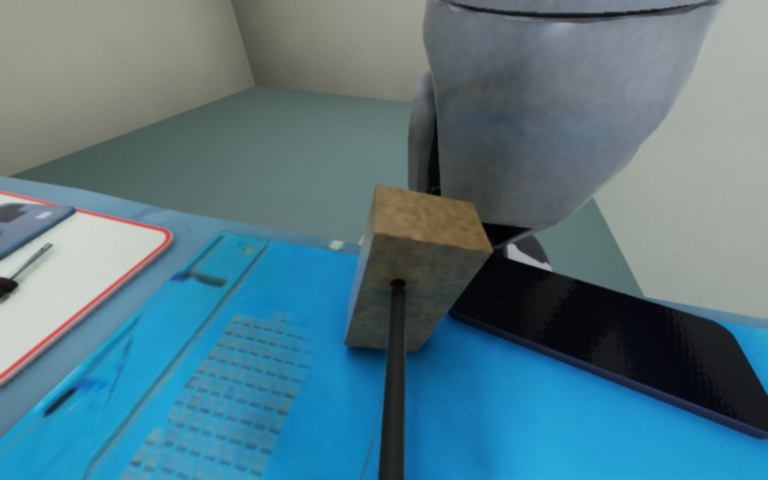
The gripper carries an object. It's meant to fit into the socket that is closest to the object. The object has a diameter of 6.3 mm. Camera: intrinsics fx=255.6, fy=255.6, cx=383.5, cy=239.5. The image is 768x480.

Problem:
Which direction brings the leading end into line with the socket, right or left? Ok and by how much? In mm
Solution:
0.2 mm left

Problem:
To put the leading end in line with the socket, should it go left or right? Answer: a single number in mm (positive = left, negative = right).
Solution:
0.2

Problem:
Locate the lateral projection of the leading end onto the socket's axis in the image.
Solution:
(398, 284)

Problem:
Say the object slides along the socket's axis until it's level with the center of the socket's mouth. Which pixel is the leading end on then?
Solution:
(398, 286)

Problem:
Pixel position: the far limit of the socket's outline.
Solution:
(398, 288)

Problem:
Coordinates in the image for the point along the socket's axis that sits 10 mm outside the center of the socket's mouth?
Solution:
(399, 303)

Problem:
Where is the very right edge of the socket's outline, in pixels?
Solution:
(406, 283)

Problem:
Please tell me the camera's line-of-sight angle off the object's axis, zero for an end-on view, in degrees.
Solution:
44

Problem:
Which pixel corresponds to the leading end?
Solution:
(398, 287)

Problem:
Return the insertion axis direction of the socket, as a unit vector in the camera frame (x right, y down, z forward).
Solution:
[-0.01, -0.69, 0.72]

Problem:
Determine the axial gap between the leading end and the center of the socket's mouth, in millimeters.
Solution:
0.5

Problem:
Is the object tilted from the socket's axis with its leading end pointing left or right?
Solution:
Right

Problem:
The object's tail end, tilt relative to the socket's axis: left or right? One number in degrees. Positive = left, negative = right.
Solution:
4

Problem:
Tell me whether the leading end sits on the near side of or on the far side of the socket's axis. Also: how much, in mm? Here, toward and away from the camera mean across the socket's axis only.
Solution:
2.3 mm to the far side

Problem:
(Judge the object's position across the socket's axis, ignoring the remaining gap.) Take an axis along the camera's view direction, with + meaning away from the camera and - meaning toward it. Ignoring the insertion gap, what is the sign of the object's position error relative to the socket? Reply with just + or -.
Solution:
+

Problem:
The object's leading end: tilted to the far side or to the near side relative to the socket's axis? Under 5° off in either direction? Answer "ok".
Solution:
Far side

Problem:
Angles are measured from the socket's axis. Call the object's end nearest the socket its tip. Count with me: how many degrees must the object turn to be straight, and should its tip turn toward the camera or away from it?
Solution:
10 degrees, toward the camera.

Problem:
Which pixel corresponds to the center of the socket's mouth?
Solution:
(398, 283)
